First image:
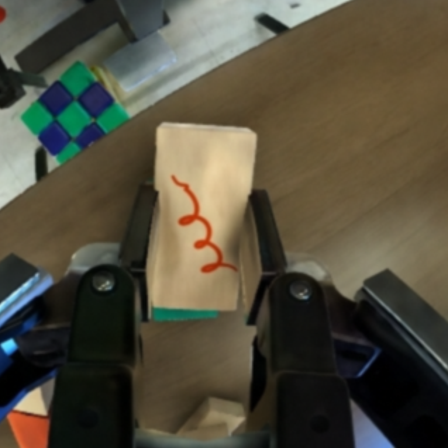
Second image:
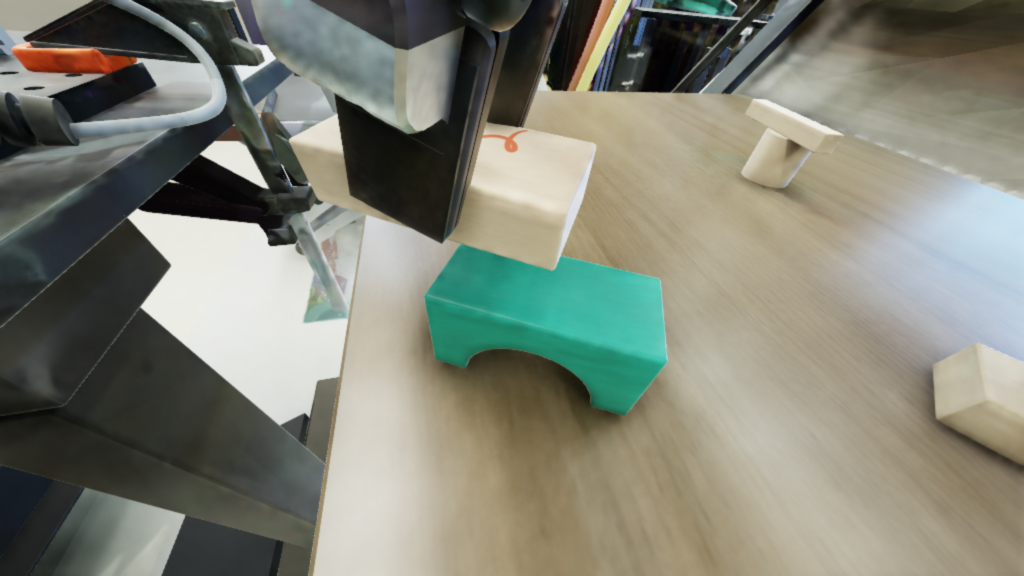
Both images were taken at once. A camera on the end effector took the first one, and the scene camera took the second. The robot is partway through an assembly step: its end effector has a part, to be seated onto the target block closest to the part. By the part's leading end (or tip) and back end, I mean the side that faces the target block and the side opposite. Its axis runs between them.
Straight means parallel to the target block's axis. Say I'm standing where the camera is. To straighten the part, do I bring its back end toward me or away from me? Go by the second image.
Away
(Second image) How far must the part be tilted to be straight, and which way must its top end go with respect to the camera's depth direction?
5.3 degrees, top end away from the camera
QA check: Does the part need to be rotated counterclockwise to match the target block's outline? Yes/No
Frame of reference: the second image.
Yes
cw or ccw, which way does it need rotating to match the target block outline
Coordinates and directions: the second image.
ccw
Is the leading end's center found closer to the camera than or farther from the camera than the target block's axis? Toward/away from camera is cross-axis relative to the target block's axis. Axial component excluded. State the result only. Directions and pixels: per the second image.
farther
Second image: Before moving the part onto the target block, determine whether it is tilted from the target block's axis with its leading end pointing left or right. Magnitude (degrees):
1.1° right
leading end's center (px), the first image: [199, 212]
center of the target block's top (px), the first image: [184, 263]
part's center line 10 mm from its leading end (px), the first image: [199, 223]
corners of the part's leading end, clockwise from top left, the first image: [160, 122], [249, 127], [231, 288], [155, 285]
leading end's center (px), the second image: [455, 200]
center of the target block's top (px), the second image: [550, 286]
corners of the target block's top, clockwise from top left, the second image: [466, 231], [662, 276], [670, 365], [420, 297]
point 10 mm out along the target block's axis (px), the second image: [556, 257]
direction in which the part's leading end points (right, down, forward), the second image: [-0.05, 0.64, 0.77]
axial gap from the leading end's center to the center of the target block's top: 16.5 mm
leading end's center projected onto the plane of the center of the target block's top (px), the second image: [458, 252]
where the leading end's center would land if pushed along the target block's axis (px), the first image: [194, 198]
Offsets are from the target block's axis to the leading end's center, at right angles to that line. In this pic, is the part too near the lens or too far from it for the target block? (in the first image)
Too near
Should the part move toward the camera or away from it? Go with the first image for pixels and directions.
away
